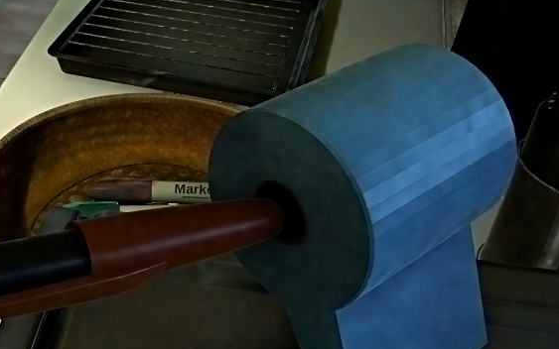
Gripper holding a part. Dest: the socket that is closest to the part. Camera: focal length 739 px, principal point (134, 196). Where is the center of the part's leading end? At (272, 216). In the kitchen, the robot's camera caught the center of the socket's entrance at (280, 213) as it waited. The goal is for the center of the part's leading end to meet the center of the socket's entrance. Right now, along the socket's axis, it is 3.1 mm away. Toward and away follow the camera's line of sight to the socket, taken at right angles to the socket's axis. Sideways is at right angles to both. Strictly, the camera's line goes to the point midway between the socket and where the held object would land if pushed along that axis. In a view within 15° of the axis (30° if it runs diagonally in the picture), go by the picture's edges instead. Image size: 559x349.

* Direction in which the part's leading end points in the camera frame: [0.89, -0.15, 0.44]
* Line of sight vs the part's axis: 54°
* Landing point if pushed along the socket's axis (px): (285, 209)
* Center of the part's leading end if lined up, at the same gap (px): (268, 220)
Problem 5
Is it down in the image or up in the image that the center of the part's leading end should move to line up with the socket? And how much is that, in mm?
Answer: Down, 0.2 mm
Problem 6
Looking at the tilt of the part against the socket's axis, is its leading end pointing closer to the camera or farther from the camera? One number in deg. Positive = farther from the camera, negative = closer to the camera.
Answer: -1
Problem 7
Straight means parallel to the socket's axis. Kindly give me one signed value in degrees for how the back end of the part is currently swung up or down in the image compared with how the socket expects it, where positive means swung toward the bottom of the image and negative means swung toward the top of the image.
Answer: -14°
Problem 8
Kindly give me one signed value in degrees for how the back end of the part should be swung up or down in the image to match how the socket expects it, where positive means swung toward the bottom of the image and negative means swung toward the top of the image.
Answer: +14°
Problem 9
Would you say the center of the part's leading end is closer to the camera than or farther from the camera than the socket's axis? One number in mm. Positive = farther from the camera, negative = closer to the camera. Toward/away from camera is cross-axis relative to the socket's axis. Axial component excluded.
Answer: -1.7
